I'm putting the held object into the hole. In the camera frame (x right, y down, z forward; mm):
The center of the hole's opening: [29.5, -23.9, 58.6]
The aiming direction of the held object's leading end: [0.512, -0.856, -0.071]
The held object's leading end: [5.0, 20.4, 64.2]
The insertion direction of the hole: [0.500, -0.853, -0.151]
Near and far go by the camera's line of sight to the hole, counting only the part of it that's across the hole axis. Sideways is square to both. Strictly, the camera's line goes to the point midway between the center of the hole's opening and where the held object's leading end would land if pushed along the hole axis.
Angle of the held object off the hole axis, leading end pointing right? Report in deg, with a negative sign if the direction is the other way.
0
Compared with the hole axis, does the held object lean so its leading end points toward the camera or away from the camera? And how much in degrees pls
Away, 5°
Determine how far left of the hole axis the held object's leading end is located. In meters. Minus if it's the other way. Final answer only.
-0.0017
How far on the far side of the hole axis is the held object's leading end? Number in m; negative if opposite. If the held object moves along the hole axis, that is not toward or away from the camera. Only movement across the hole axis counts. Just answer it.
-0.0017
